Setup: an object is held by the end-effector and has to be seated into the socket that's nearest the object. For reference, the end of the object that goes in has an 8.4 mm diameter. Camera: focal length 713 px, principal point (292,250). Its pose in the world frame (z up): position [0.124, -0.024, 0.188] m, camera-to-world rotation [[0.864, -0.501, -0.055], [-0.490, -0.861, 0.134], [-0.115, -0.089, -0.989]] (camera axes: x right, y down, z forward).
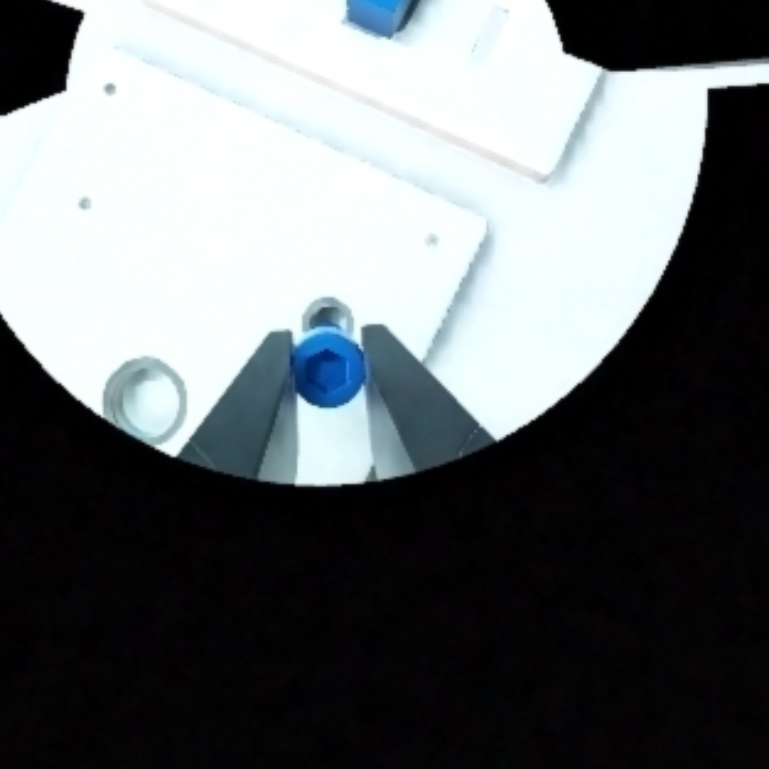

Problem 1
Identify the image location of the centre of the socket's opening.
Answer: (328,323)

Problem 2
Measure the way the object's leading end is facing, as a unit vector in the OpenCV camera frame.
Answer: [0.05, -0.02, 1.00]

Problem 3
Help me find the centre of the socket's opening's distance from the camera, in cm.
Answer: 17.3 cm

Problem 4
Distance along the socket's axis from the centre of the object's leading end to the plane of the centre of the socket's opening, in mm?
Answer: Hard to tell when looking along the axis: probably 9 to 27 mm. A side view would settle it.

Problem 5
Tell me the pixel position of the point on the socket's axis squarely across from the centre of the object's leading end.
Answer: (320,325)

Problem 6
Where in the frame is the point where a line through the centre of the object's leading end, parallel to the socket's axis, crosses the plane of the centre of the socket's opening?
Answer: (334,338)

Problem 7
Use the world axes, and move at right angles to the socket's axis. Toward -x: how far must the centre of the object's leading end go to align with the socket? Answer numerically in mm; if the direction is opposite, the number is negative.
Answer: 0

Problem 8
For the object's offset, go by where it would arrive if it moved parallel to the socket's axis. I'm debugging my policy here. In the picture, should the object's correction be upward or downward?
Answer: Upward

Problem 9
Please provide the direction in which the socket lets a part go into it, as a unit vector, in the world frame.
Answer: [0.00, 0.00, -1.00]

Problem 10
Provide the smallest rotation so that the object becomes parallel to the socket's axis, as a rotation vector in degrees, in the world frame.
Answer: [-7, 0, 0]

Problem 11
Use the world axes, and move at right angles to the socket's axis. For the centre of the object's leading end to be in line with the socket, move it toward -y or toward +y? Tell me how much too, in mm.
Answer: 4 mm +y

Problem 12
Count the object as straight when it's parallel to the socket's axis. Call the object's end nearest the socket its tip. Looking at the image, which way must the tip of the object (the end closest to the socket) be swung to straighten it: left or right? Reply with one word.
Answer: right

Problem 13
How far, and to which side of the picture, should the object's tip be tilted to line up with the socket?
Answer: 3° to the right

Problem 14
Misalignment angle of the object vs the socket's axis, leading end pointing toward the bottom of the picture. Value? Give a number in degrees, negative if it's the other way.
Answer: -7

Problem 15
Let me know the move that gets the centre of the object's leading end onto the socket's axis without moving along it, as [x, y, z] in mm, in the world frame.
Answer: [0.4, 3.8, 0.0]

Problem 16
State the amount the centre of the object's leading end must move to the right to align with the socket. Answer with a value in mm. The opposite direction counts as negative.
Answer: -2
